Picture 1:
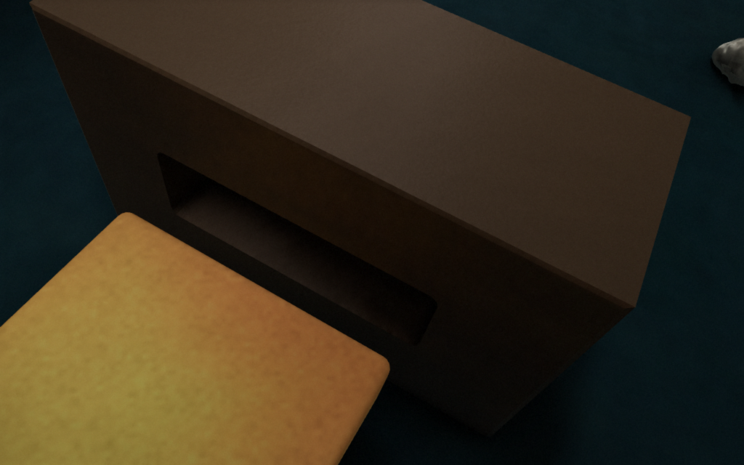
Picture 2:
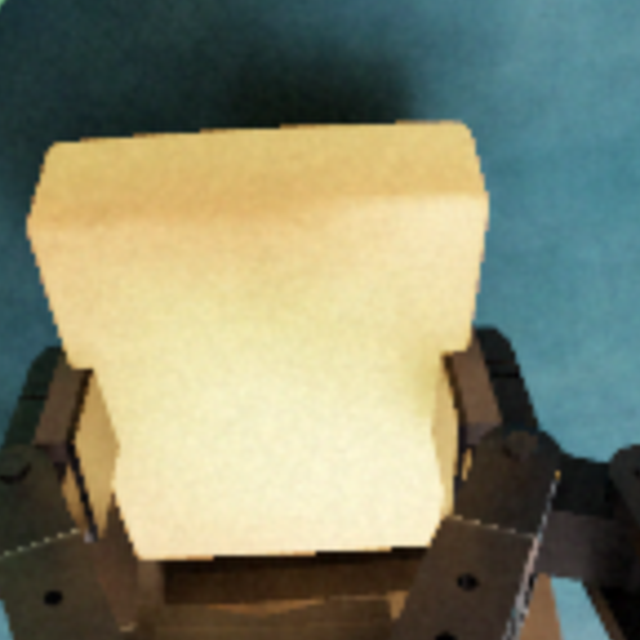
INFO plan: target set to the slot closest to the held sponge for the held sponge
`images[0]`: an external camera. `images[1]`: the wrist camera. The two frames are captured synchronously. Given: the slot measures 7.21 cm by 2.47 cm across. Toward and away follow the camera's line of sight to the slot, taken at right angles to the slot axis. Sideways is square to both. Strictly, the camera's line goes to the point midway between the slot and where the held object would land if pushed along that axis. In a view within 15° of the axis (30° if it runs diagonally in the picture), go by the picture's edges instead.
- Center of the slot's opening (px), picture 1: [289, 251]
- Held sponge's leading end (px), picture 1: [255, 300]
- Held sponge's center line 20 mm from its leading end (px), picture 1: [198, 375]
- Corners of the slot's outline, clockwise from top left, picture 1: [155, 149], [440, 301], [417, 348], [172, 212]
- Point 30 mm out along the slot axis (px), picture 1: [208, 356]
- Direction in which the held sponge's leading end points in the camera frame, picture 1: [0.47, -0.70, 0.54]
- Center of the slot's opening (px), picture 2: [288, 553]
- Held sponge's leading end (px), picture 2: [285, 516]
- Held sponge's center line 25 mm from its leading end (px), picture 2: [277, 455]
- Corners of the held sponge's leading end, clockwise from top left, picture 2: [143, 485], [427, 471], [437, 547], [137, 561]
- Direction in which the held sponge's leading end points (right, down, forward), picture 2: [0.01, 0.64, 0.77]
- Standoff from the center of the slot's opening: 13.6 mm
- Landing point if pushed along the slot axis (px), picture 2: [289, 545]
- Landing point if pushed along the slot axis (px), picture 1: [289, 256]
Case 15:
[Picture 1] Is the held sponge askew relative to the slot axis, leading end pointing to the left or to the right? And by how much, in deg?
Left, 0.4°
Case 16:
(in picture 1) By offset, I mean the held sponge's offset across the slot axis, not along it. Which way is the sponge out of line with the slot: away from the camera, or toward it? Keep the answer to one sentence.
It is out of line away from the camera.
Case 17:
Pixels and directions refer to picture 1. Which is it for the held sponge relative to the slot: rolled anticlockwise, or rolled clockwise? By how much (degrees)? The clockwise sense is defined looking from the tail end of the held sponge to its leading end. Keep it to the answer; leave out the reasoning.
Clockwise, 1.4°
